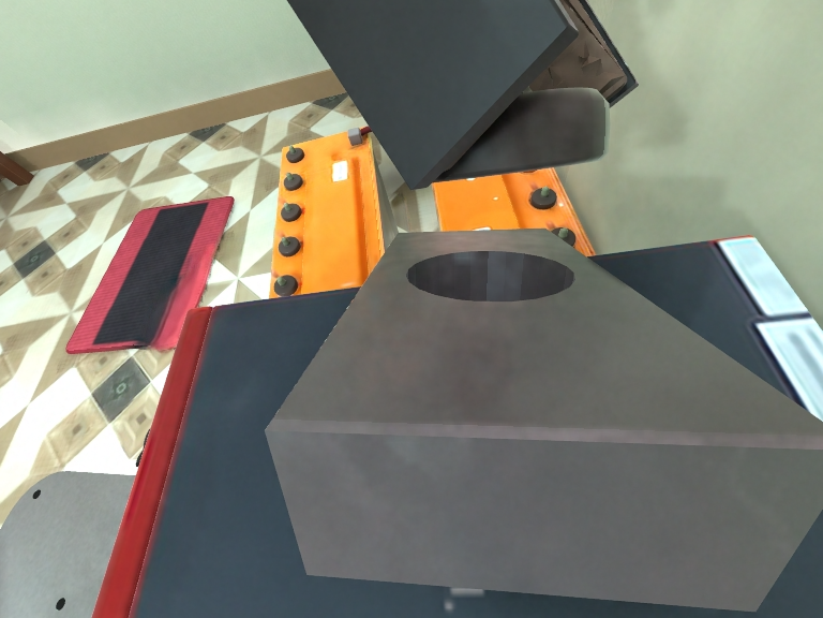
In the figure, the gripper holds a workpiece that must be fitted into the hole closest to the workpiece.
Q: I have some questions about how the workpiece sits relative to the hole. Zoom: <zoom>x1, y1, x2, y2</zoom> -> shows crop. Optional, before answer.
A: <zoom>290, 0, 700, 410</zoom>
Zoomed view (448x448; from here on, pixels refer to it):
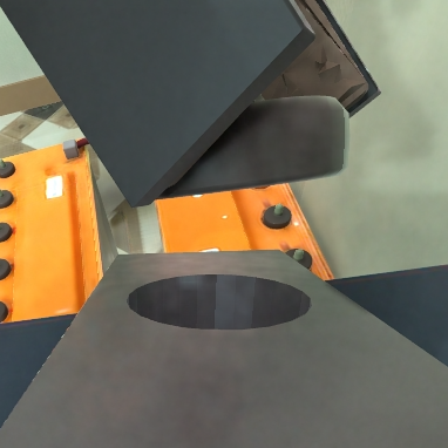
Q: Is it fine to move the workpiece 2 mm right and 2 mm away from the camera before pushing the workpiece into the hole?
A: No. That move goes the wrong way. Tilt the workpiece's rear end 4.8° right, pivoting on its leading end. Shift the workpiece 2 mm left and 2 mm away from the camera. Then slide it straight in.
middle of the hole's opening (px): (214, 296)
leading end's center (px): (232, 188)
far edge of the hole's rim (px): (216, 274)
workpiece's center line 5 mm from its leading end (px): (231, 158)
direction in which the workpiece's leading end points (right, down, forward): [0.13, 0.92, 0.36]
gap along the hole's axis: 21 mm
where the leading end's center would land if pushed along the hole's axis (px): (226, 298)
